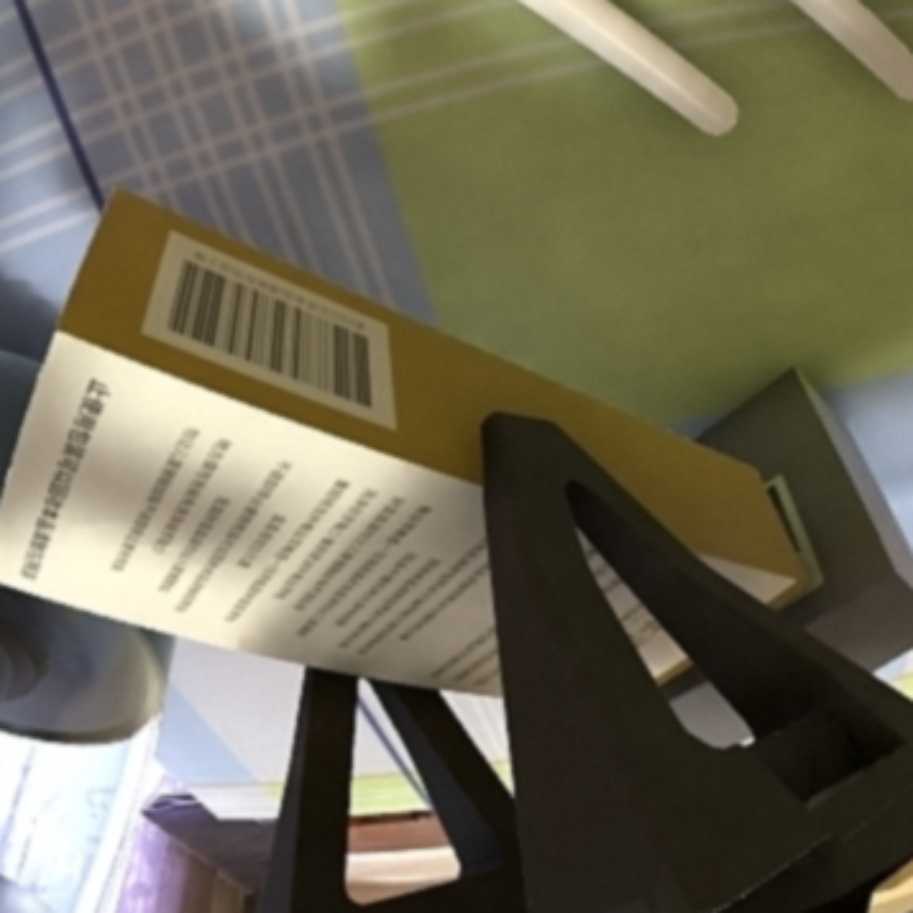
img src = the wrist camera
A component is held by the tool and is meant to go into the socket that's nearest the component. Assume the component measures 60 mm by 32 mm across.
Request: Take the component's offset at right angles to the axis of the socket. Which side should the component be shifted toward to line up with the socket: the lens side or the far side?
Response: the far side
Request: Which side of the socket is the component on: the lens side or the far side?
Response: the lens side
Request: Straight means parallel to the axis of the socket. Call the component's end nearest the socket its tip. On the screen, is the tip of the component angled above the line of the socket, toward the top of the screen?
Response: Yes
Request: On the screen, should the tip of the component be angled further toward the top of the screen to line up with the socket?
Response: No
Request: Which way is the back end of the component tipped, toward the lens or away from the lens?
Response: Toward the lens
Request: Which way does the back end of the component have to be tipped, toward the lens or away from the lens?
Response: Away from the lens
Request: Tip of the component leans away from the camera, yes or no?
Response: Yes
